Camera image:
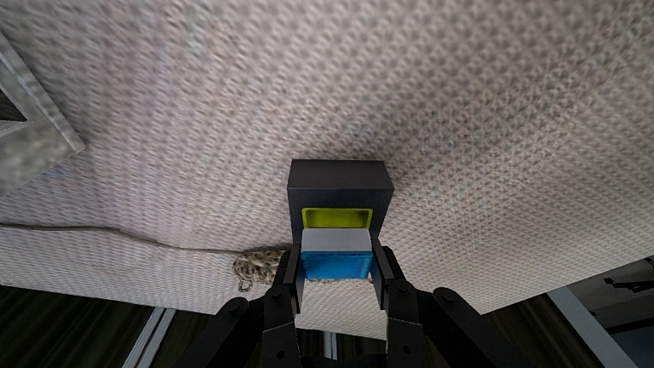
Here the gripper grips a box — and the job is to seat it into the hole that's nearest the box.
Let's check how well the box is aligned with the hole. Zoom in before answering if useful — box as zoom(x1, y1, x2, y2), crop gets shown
zoom(270, 170, 400, 300)
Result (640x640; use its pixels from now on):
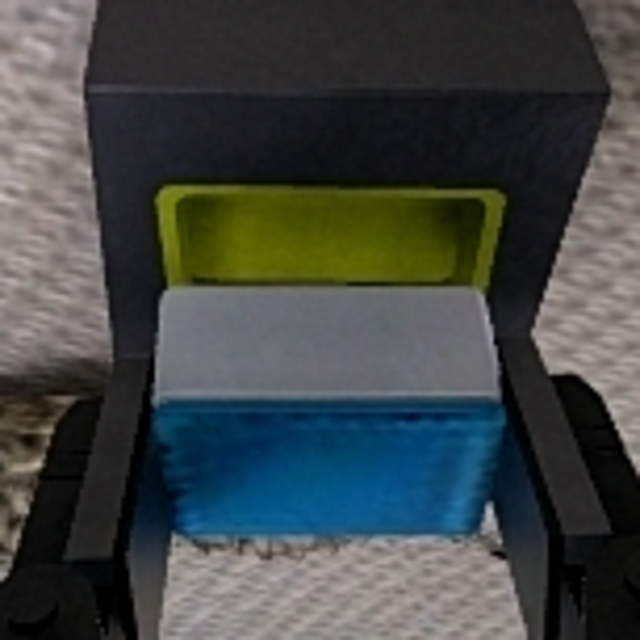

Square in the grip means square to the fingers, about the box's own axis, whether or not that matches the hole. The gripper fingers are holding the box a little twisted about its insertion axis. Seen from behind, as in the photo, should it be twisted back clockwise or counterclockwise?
Counterclockwise

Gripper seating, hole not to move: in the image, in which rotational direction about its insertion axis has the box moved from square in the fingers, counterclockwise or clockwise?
Clockwise

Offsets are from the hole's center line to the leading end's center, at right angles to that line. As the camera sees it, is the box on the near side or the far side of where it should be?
the near side

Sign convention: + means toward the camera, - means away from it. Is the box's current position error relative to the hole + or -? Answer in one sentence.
The error is +.
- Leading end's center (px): [321, 350]
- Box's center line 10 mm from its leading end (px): [325, 413]
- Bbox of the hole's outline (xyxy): [175, 194, 496, 337]
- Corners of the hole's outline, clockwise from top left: [175, 194], [496, 197], [459, 337], [181, 337]
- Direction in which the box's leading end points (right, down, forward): [-0.02, -0.65, 0.76]
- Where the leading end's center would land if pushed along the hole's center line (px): [315, 260]
